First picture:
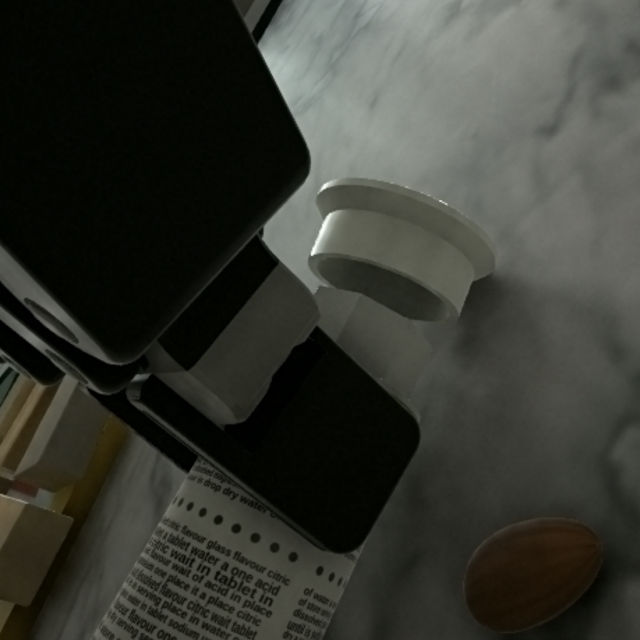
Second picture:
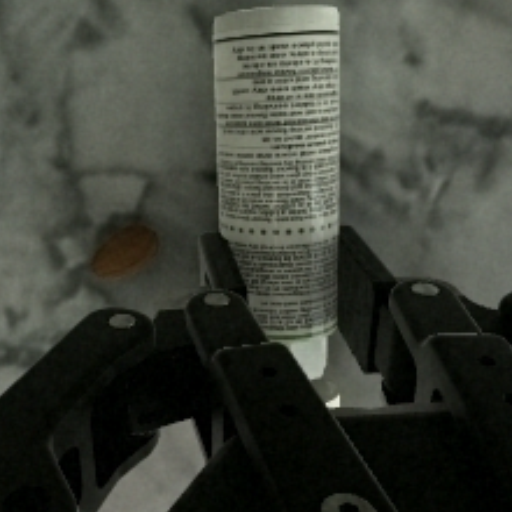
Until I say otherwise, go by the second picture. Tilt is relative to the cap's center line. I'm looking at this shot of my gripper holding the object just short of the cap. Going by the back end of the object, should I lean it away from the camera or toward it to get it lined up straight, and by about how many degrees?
Away from the camera, 7.5°
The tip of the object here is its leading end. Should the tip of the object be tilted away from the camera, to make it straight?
No
